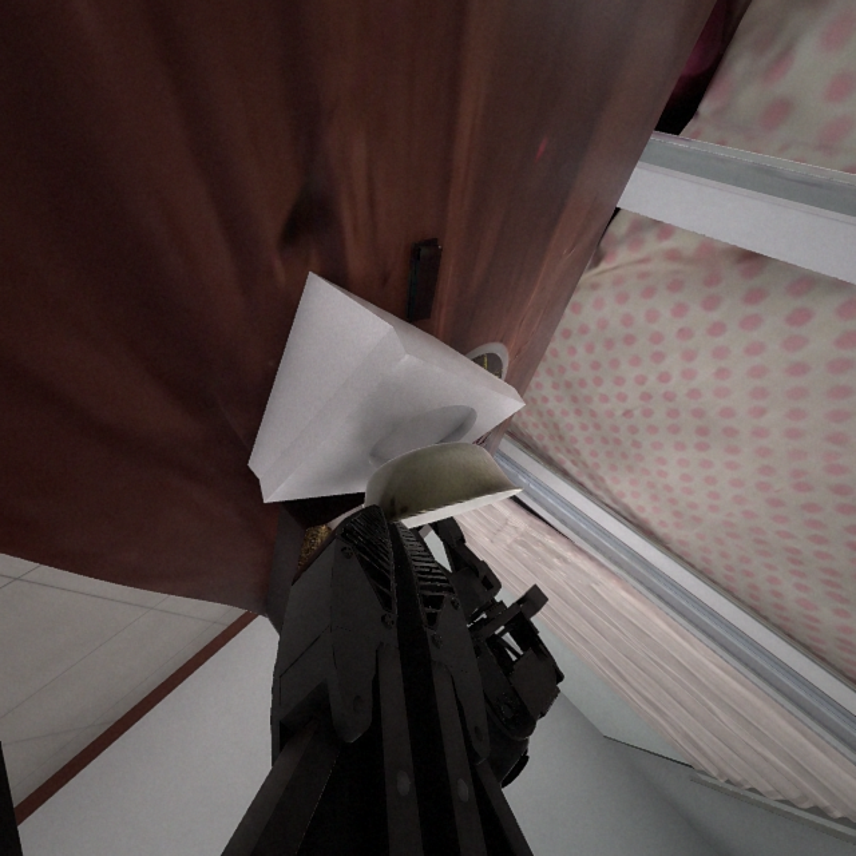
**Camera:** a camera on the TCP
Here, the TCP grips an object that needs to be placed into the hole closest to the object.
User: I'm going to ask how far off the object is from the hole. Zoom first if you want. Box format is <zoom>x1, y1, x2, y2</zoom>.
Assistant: <zoom>270, 320, 550, 600</zoom>
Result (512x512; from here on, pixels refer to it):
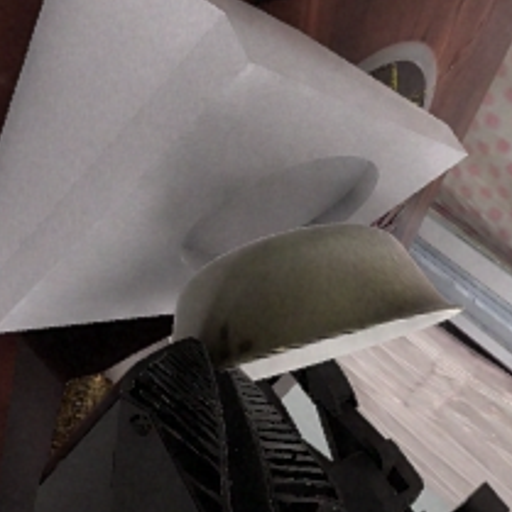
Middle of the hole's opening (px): [282, 220]
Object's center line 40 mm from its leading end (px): [311, 355]
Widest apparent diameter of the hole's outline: 215 px
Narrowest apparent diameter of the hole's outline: 80 px
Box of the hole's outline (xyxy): [180, 155, 378, 272]
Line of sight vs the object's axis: 75 degrees
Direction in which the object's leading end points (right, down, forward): [-0.27, -0.90, 0.34]
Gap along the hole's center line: 0.0150 m
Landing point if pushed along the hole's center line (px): [266, 217]
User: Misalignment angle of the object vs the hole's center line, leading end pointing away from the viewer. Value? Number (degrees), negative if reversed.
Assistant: -4
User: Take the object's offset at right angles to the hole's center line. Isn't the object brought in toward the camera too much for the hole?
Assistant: Yes
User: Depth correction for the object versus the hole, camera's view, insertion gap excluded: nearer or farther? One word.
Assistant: farther
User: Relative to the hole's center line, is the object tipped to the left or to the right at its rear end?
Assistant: Left
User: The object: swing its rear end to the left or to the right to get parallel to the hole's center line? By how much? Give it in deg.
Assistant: Right, 9 degrees
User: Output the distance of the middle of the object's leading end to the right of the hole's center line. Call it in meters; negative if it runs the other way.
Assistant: -0.0056
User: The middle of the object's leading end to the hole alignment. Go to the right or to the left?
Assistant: Right
